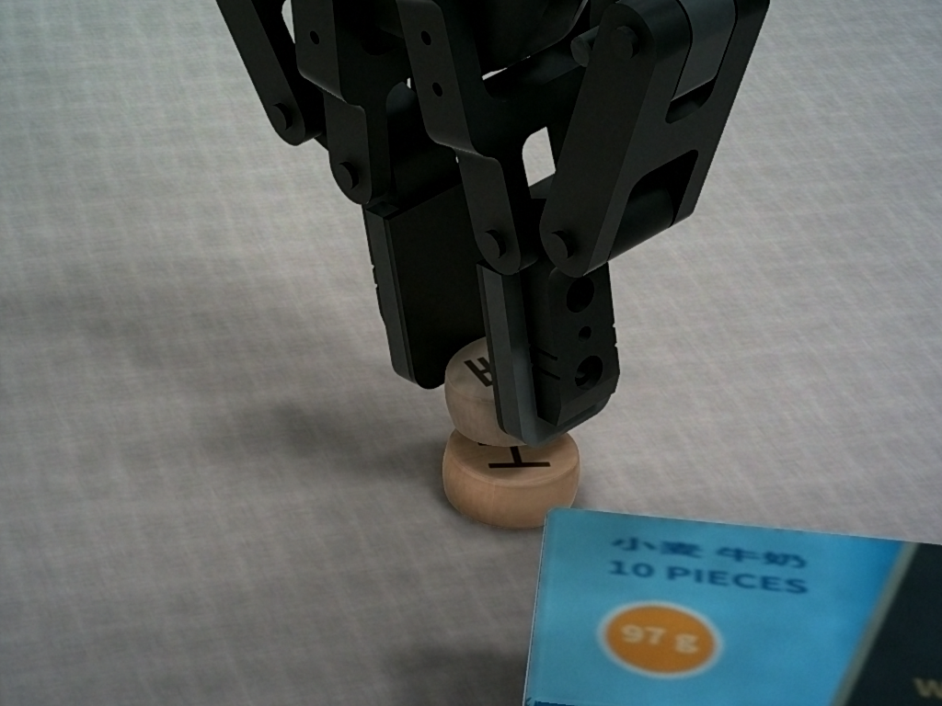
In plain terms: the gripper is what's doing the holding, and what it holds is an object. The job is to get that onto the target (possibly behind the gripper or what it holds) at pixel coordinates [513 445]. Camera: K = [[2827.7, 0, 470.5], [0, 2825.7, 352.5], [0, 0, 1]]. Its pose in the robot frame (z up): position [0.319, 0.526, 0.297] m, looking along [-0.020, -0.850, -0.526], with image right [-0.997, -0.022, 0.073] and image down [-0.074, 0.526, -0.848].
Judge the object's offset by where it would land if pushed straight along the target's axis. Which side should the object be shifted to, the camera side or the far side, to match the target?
The camera side, 5.1 mm.
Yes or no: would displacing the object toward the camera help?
Yes
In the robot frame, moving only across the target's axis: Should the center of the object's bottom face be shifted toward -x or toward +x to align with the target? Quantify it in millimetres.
+x, 0.2 mm
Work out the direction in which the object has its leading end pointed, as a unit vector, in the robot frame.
[-0.19, 0.00, -0.98]
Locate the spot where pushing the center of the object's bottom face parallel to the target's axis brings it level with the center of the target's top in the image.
[515, 430]
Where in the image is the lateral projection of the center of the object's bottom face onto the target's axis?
[515, 427]
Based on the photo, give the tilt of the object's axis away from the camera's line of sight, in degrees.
57°
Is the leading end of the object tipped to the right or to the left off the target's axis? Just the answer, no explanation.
right
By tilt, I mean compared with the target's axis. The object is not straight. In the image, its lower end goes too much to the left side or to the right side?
right
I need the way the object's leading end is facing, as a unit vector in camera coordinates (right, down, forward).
[0.12, 0.85, 0.52]
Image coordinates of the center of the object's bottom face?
[516, 411]
